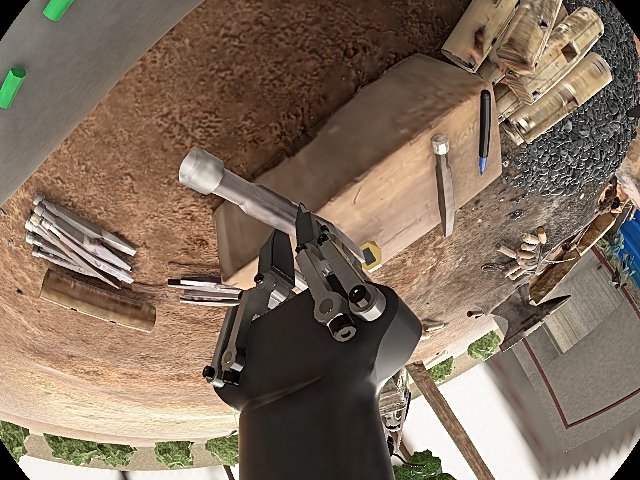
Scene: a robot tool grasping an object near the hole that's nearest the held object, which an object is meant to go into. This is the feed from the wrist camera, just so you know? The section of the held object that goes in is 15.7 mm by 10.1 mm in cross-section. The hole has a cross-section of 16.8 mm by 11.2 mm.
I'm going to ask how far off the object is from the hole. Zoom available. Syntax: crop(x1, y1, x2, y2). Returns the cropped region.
crop(330, 210, 430, 310)
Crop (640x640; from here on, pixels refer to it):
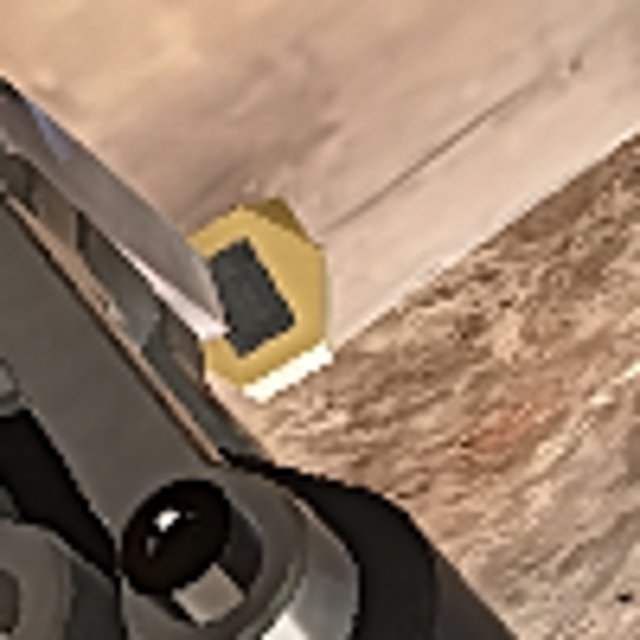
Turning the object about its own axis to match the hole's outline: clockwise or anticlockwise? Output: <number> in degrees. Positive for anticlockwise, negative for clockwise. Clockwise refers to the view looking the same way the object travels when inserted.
9
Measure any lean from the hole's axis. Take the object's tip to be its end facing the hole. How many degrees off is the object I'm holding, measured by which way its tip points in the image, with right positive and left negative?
15°
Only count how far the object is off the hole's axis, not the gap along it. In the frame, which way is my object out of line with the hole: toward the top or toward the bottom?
bottom
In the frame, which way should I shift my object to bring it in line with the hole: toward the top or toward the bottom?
top
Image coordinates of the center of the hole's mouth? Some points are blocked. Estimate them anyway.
[242, 296]
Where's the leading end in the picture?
[204, 299]
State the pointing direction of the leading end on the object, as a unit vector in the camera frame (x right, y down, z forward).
[0.51, 0.26, 0.82]
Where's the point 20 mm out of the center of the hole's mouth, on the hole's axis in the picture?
[231, 284]
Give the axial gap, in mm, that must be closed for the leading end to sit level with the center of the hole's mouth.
Unclear from nearly end-on: roughly 0 to 29 mm. A look from the side would help.
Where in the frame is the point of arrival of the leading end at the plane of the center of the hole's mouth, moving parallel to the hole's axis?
[220, 313]
